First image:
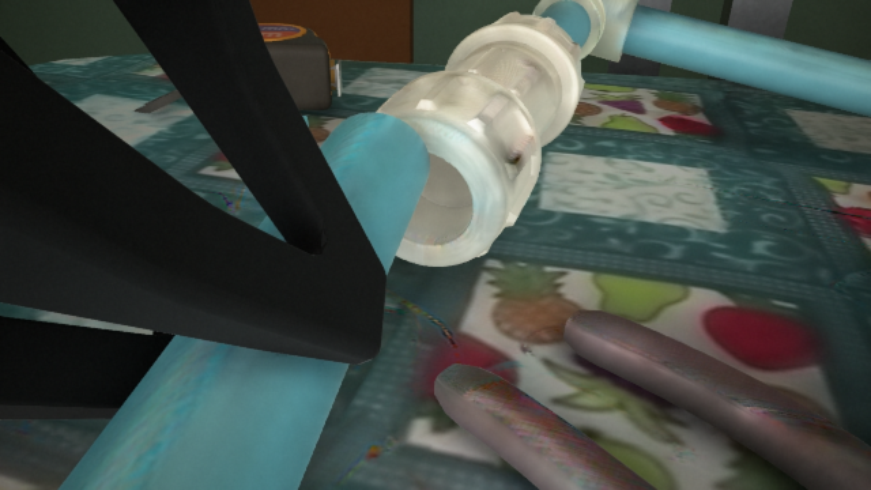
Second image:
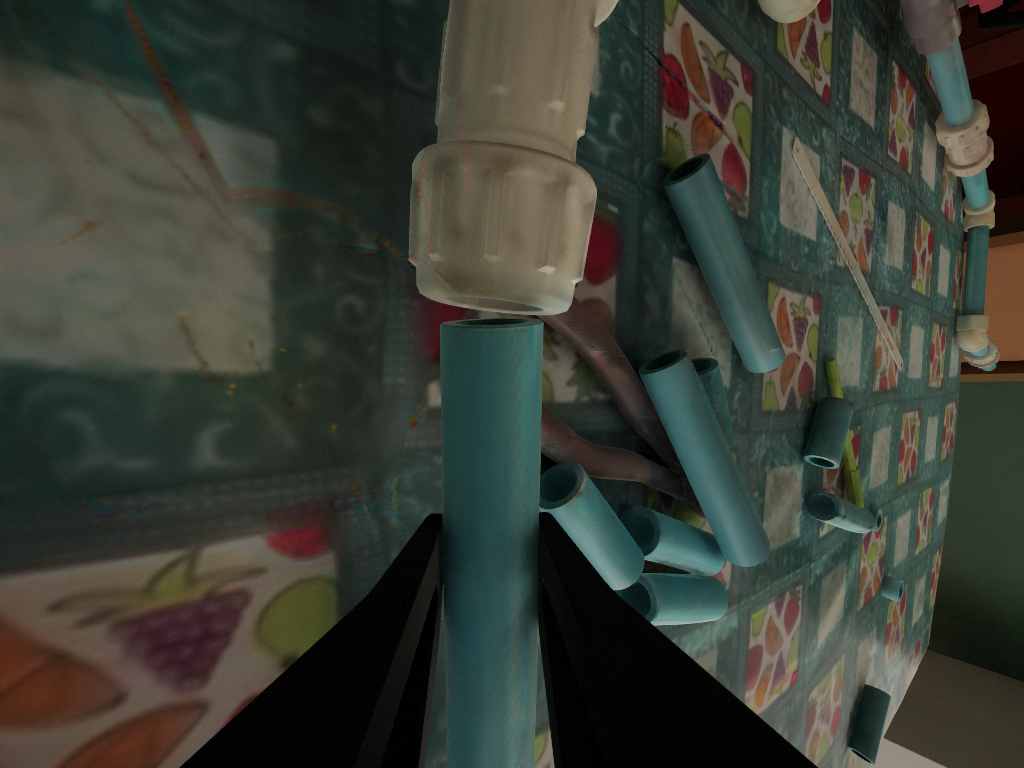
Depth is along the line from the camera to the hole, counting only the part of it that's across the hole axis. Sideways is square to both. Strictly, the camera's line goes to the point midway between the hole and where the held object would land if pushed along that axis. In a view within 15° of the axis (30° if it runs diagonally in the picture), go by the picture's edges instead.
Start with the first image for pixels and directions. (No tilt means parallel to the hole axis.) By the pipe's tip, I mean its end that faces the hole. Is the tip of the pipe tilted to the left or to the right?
The tip is tilted to the left.
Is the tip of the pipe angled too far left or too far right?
Too far left
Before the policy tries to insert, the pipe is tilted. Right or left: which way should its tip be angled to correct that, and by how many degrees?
Right, 8 degrees
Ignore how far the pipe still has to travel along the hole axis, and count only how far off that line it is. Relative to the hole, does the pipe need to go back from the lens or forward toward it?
Back from the lens, 3 mm.
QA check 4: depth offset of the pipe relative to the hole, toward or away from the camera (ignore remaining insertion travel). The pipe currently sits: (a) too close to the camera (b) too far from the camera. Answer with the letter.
a
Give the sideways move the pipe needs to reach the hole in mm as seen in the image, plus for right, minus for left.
+12 mm
